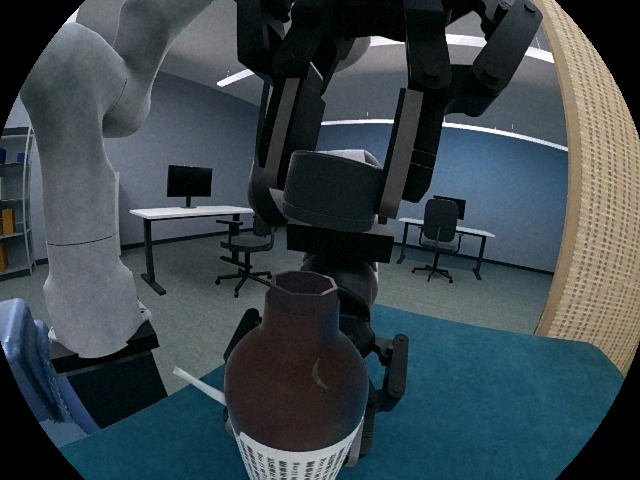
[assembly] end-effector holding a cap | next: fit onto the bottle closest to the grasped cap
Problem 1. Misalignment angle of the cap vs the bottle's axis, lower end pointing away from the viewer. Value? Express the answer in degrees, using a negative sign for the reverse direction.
7
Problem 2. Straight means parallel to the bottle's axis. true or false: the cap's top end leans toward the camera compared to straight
true
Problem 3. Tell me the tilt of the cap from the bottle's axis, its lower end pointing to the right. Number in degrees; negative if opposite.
-7
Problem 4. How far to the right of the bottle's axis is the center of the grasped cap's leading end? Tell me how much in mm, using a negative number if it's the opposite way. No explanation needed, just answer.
6
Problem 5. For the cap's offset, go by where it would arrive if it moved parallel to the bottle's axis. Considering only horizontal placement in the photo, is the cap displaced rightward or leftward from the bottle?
It's displaced rightward.
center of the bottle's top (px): (303, 281)
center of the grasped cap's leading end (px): (326, 217)
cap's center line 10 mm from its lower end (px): (333, 187)
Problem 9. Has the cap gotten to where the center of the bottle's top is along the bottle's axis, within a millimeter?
no
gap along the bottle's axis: 23 mm
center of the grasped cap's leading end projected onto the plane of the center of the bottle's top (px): (320, 285)
